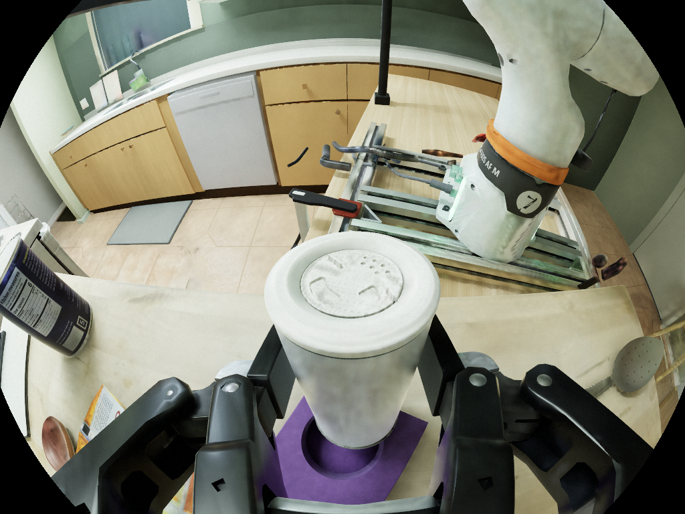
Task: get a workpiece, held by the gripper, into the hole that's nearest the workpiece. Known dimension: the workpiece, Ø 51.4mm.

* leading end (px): (356, 410)
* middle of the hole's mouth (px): (342, 442)
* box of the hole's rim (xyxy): [301, 404, 383, 479]
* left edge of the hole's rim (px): (301, 441)
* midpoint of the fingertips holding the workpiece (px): (354, 329)
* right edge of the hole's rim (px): (383, 441)
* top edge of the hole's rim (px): (342, 404)
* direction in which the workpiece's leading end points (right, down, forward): [0.05, 0.81, 0.58]
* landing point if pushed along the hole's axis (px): (355, 410)
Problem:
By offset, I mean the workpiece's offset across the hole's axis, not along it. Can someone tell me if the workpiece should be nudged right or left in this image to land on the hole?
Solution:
It should be nudged left.
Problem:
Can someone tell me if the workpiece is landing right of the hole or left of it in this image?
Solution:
It's landing right of it.
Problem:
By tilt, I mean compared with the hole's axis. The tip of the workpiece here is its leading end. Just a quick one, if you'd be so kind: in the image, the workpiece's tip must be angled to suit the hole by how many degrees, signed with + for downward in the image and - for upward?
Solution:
-17°
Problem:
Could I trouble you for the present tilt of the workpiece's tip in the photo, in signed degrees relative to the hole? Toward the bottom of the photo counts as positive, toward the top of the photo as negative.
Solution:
+17°
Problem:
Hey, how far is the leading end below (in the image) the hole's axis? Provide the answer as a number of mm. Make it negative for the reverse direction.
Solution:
-21.8
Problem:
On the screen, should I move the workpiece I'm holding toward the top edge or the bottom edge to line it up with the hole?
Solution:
bottom
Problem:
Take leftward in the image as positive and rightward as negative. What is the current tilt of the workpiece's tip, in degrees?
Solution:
-3°
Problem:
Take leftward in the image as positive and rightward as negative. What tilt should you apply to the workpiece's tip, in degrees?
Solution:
3°
